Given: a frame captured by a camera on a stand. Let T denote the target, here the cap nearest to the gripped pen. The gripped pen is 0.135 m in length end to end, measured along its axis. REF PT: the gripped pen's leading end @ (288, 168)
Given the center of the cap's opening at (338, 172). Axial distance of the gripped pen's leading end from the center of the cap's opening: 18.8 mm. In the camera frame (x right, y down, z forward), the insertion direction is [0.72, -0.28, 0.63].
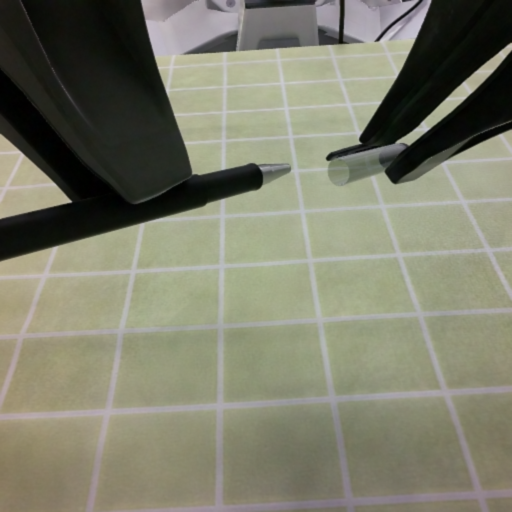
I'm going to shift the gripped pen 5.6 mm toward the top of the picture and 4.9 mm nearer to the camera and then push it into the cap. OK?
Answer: No. That move goes the wrong way. Move the gripped pen 5.6 mm toward the bottom of the picture and 4.9 mm nearer to the camera. Then guide it straight in.
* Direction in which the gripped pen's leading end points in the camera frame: [0.73, -0.29, 0.62]
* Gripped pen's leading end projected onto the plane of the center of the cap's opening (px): (324, 159)
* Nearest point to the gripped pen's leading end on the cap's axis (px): (302, 182)
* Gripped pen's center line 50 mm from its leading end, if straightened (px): (158, 199)
